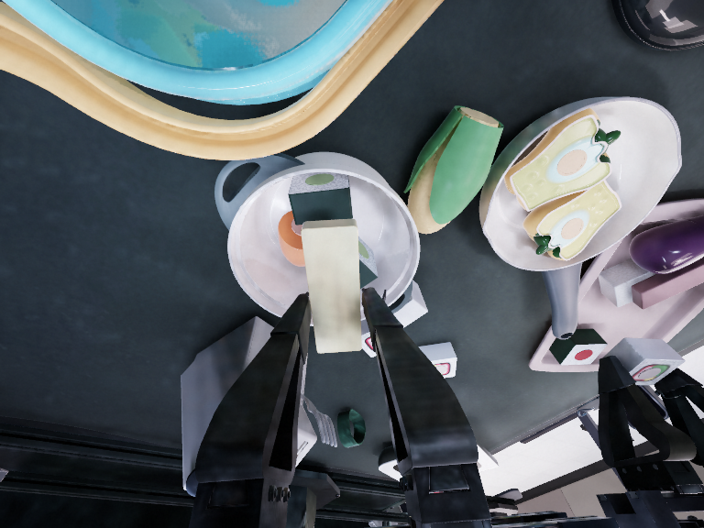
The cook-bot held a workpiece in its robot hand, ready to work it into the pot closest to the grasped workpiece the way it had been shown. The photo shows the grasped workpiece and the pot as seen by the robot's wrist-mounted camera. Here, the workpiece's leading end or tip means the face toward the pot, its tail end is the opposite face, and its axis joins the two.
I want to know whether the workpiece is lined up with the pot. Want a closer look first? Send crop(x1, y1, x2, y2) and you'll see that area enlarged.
crop(150, 90, 540, 480)
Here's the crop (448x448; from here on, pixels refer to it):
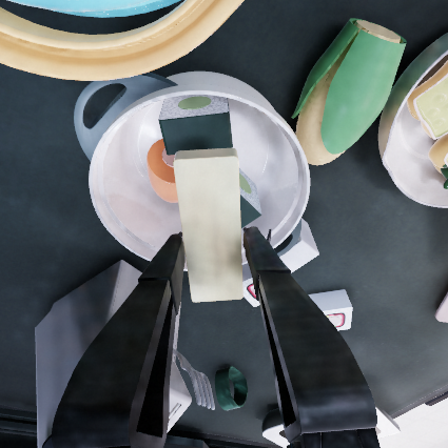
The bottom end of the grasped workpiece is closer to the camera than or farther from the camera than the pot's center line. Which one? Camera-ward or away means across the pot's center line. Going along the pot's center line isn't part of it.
closer
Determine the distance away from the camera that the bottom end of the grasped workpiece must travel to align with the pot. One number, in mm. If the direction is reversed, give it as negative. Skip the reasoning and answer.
4.7
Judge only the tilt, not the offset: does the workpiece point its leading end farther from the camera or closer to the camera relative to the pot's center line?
farther
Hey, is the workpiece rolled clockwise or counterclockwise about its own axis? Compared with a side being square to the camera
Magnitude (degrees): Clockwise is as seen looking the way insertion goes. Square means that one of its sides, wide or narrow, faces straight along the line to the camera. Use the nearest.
counterclockwise, 4°
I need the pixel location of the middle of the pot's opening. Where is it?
(202, 198)
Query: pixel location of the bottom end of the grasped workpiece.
(212, 226)
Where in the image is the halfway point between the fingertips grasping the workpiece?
(212, 234)
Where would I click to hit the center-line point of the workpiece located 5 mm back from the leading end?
(212, 232)
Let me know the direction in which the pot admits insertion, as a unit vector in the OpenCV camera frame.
[-0.06, -0.59, 0.80]
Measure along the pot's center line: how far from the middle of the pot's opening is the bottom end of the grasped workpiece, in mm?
28.2 mm
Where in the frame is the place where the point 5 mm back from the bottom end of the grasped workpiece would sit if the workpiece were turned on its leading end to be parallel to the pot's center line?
(212, 233)
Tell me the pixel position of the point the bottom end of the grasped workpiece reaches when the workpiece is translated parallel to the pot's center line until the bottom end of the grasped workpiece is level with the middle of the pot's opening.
(211, 191)
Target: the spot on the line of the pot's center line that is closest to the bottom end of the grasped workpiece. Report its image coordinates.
(201, 233)
